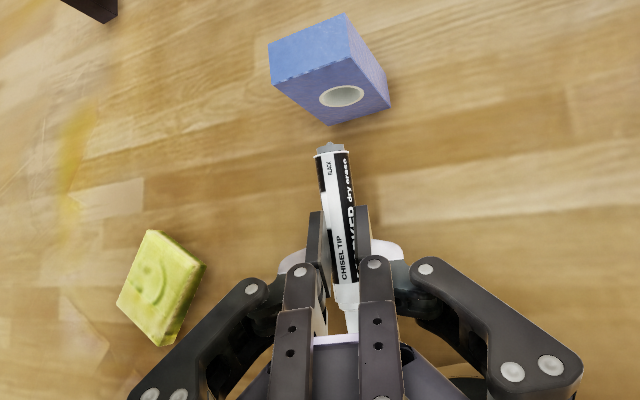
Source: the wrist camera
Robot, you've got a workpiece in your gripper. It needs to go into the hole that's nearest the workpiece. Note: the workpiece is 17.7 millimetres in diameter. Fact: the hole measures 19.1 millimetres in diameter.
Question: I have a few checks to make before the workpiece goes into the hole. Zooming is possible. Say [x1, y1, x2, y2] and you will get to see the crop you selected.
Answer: [170, 50, 430, 310]
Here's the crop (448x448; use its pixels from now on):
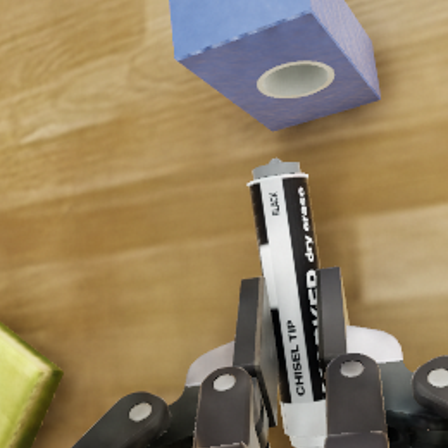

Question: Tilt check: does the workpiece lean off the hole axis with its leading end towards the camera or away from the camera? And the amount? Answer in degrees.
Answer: towards, 10°

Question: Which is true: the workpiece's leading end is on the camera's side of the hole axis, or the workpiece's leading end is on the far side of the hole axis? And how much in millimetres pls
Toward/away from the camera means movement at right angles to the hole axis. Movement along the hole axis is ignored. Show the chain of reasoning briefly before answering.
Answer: Leading end at (274, 158), hole at (295, 80)
Gap along the axis ≈ 21.2 mm
Pushed straight in, it lands at (266, 90)
Its miss has a component of 5.6 px away from the camera
Scale that way ≈ 1.54 px/mm
Offset = 5.6 / 1.54 = 3.6 mm
Answer: far side, 3.6 mm
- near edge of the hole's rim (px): (294, 64)
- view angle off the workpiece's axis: 80°
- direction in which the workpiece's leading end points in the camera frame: [-0.14, -0.99, 0.03]
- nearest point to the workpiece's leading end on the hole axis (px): (305, 149)
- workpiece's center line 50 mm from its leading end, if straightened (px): (296, 330)
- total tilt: 11°
